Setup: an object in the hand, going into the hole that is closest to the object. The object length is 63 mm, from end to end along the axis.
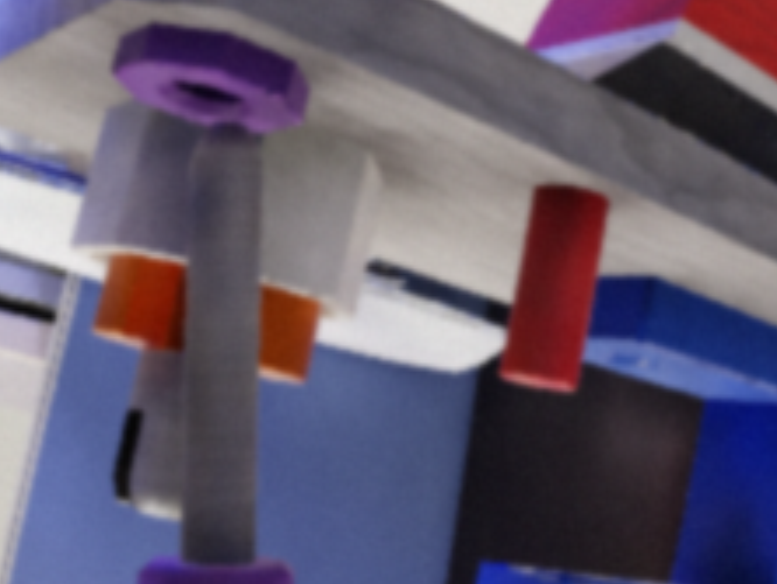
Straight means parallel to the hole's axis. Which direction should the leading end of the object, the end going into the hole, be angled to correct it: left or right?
right
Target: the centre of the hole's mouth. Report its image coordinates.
(205, 100)
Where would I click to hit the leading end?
(228, 125)
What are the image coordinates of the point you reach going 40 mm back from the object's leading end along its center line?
(218, 547)
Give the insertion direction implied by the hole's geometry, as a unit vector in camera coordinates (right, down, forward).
[0.22, -0.95, 0.23]
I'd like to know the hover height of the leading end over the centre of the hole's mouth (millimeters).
2.2 mm
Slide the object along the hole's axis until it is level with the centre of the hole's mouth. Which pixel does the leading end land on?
(233, 104)
